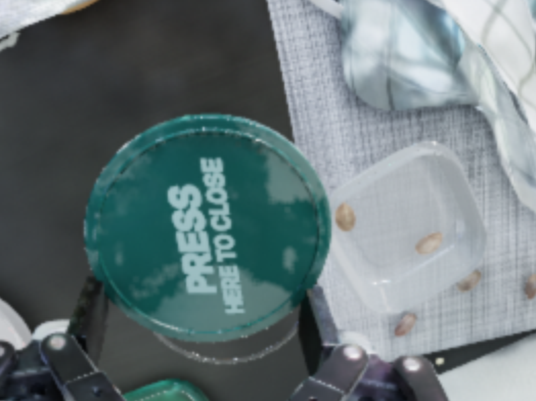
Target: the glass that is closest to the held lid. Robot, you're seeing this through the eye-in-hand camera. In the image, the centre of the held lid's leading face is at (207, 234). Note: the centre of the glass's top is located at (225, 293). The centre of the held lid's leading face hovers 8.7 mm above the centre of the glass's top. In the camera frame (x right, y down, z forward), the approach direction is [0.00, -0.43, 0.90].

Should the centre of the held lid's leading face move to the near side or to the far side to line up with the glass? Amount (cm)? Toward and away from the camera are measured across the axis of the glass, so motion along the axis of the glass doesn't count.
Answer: 2.98 cm to the far side
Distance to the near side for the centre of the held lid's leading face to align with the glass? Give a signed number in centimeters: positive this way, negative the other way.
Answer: -2.98
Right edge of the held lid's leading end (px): (329, 233)
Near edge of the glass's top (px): (225, 209)
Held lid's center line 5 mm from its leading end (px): (207, 240)
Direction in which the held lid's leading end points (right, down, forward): [-0.01, -0.44, 0.90]
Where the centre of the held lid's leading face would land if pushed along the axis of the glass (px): (208, 225)
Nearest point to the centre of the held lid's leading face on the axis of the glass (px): (225, 305)
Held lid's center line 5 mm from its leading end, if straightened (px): (207, 240)
